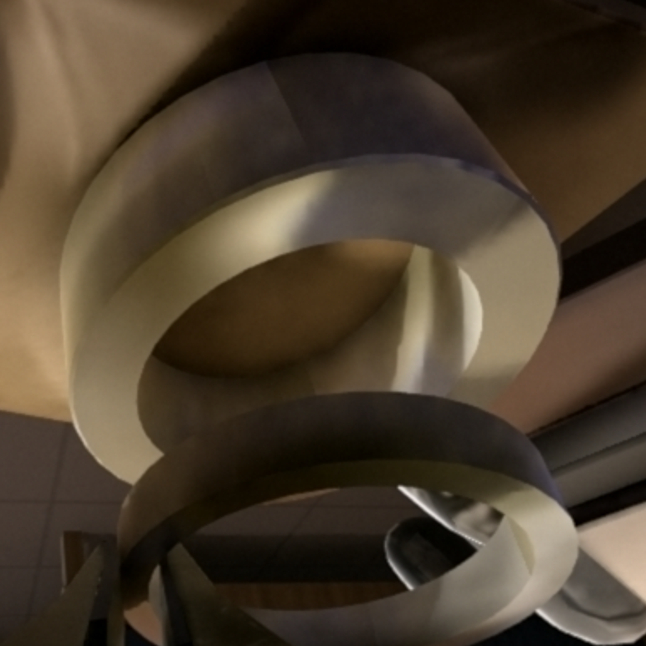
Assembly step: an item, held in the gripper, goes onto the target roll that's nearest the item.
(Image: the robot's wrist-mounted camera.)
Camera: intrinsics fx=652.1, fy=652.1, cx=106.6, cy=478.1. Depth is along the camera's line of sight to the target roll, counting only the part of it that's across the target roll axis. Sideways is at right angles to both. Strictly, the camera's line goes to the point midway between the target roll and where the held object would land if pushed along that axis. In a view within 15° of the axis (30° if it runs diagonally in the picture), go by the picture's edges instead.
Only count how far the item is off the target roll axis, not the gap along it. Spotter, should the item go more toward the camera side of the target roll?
Yes
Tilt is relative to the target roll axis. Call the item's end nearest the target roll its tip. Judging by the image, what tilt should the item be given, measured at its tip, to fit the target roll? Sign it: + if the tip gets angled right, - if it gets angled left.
-6°
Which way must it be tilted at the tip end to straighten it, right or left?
left
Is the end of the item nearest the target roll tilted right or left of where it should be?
right
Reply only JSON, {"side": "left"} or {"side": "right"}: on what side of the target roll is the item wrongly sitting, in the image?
{"side": "left"}
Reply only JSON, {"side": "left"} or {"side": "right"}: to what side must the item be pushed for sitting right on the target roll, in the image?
{"side": "right"}
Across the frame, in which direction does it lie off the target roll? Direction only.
left
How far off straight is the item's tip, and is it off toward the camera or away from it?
6°, away from the camera
